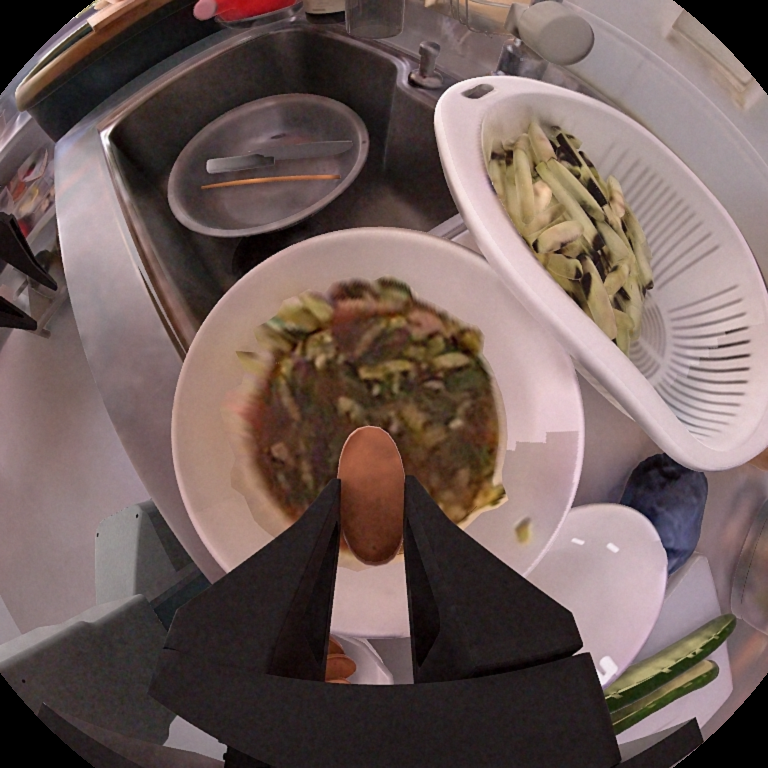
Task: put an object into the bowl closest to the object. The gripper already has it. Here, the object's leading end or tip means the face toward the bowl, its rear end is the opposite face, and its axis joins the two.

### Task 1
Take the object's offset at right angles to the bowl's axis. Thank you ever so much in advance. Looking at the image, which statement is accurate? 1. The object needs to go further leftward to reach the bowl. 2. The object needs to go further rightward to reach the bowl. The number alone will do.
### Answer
2

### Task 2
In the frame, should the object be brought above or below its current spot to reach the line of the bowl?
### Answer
Above
